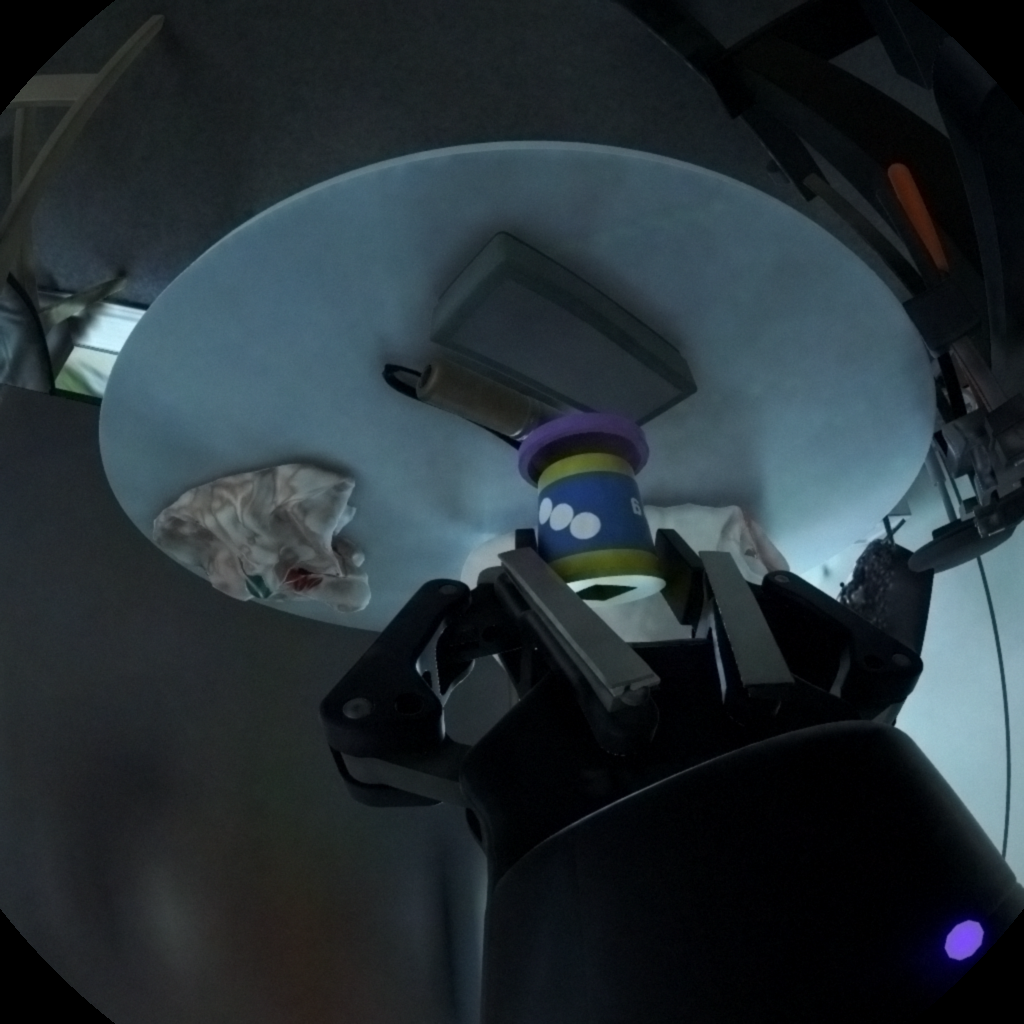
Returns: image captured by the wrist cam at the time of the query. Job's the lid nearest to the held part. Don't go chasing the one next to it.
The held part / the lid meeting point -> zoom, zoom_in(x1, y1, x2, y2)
zoom_in(440, 410, 730, 700)
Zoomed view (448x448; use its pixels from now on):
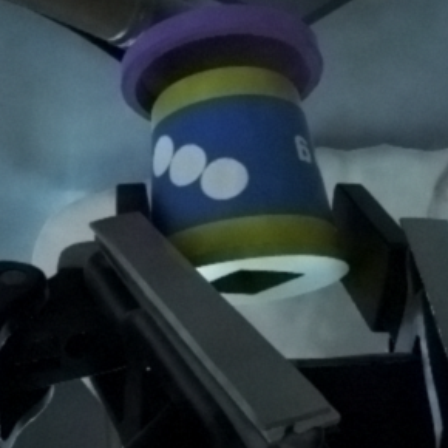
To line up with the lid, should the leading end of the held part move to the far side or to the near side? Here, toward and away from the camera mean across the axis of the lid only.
Near side
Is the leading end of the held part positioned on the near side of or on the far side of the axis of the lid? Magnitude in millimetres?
Far side, 5.7 mm
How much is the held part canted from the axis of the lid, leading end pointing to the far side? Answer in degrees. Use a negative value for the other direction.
-1
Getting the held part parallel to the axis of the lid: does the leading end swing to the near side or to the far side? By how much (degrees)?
Far side, 1 degree
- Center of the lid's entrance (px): (223, 85)
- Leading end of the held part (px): (224, 103)
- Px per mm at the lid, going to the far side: 2.0
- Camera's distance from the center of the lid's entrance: 17.4 cm
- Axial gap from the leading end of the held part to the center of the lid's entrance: 2.2 mm
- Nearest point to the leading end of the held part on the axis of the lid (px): (223, 92)
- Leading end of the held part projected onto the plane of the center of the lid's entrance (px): (223, 96)
